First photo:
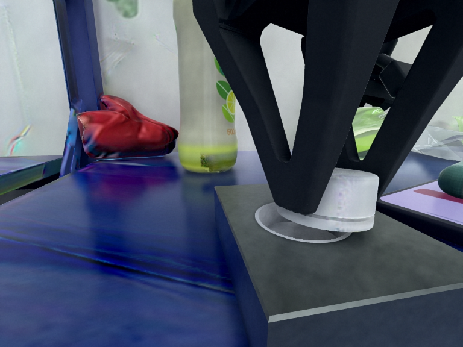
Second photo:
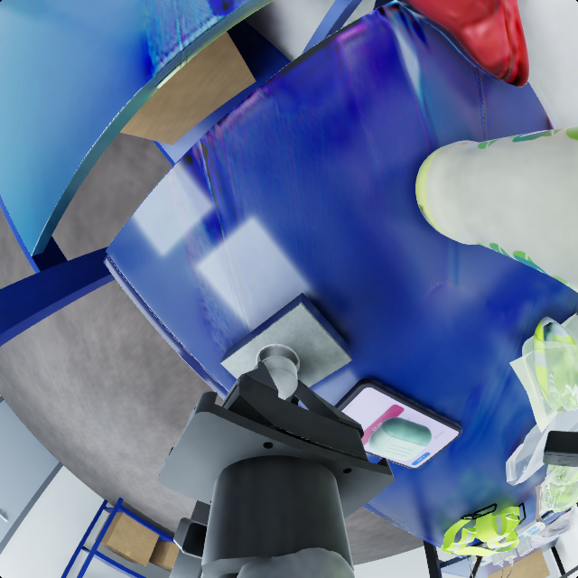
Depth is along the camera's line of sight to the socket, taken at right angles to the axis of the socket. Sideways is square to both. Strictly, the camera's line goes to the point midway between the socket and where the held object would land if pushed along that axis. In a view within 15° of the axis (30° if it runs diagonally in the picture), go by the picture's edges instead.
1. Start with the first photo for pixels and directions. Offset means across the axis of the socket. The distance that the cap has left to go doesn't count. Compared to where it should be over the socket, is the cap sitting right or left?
right

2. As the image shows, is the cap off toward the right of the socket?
Yes

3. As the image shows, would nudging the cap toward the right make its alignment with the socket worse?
Yes

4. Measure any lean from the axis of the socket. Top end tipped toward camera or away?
away

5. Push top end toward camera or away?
toward

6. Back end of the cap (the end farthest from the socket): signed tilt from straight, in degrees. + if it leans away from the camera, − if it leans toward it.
7°

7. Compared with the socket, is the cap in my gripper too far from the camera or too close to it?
It's too close to the camera.

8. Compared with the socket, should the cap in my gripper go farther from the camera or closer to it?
It should go farther from the camera.
